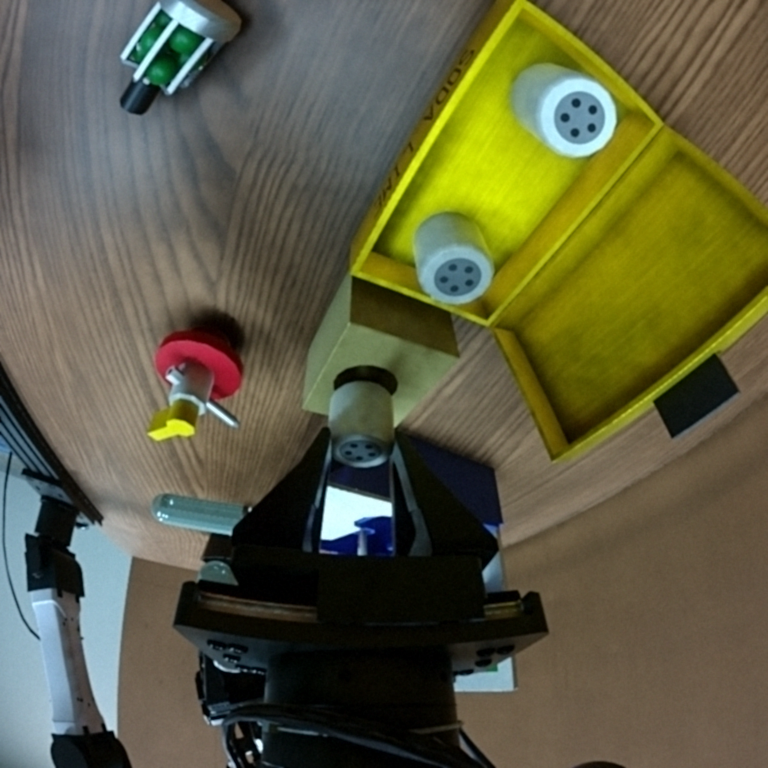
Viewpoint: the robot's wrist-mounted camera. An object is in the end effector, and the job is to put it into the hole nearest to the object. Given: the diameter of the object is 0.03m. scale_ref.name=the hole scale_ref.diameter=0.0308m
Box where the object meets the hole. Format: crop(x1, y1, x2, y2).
crop(260, 330, 430, 500)
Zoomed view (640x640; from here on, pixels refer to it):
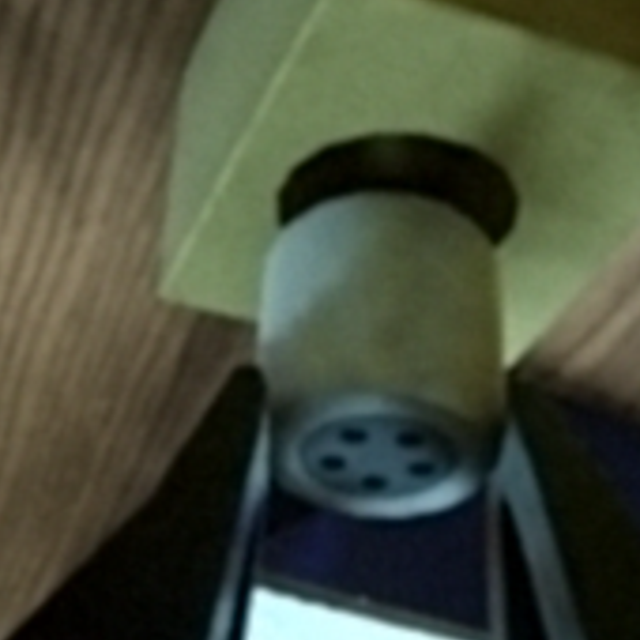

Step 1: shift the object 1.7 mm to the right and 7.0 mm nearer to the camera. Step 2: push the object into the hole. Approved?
No. Swing the object's back end 5° further from the camera, pivoting on its leading end. Then make that move, and guide it straight in.

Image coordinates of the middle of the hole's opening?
(397, 210)

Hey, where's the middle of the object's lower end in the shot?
(384, 262)

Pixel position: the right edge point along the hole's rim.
(520, 211)

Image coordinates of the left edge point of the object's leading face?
(271, 260)

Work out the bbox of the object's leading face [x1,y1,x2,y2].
[273, 186, 497, 330]

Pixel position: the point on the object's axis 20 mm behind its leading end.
(380, 389)

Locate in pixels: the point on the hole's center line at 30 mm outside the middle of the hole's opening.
(398, 417)

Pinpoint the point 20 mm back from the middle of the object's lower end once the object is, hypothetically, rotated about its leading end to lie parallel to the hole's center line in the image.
(384, 396)

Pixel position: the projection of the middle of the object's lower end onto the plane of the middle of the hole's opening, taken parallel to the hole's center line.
(384, 243)
